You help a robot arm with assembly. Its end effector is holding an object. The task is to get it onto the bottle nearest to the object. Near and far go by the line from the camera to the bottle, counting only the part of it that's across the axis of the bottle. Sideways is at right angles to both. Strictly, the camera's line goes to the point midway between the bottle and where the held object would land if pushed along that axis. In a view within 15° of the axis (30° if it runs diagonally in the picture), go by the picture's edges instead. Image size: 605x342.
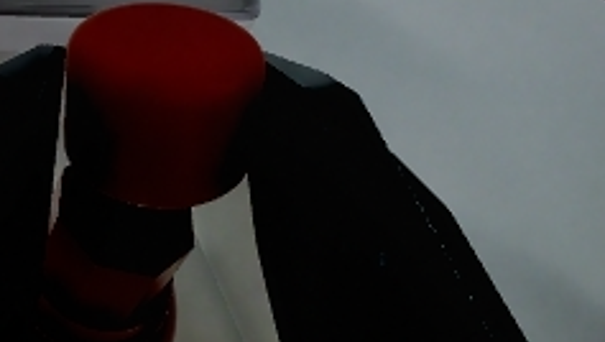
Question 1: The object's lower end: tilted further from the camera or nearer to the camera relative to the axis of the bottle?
nearer
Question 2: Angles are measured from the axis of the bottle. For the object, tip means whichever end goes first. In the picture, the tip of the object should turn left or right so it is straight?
left
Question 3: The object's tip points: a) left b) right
b
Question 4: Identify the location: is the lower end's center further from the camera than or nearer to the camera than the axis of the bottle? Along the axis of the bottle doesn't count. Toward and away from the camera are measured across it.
further
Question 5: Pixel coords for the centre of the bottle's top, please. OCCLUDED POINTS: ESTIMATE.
(128, 205)
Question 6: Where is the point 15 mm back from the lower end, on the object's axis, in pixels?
(163, 67)
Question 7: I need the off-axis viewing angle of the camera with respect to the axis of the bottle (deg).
38.7°
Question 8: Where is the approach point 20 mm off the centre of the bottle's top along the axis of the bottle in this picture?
(170, 130)
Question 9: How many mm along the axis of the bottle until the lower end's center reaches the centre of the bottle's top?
10 mm
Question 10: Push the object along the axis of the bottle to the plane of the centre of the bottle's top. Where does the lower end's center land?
(136, 179)
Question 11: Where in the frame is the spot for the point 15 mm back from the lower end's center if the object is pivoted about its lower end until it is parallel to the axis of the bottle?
(190, 84)
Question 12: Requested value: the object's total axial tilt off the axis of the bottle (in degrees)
20.0°
